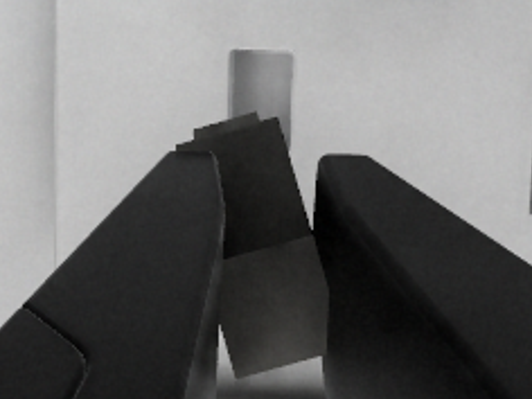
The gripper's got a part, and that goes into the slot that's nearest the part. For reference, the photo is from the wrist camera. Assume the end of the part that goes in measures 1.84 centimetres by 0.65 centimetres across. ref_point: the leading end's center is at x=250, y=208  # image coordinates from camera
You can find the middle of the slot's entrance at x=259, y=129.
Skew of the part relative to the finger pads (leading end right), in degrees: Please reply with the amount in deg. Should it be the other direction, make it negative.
0
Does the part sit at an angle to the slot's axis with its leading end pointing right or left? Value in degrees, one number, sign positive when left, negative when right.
+6
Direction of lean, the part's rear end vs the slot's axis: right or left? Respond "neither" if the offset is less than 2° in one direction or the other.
Right
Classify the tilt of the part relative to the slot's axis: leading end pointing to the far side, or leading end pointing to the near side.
Far side
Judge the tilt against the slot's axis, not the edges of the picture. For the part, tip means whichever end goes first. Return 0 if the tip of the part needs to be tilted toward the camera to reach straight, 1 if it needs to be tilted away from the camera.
0
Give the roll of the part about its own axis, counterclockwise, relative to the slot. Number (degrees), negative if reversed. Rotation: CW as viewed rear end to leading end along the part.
+17
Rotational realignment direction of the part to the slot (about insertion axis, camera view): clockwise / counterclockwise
clockwise
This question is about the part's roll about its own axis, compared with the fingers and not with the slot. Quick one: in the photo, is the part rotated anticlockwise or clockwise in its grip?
It's rotated anticlockwise in its grip.
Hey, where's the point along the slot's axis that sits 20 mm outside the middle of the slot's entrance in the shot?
x=252, y=180
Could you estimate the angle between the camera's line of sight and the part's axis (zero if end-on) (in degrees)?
18
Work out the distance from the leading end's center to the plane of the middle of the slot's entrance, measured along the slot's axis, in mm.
29
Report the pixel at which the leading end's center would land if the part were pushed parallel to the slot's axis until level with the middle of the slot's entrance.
x=259, y=130
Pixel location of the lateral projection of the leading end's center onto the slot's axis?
x=249, y=207
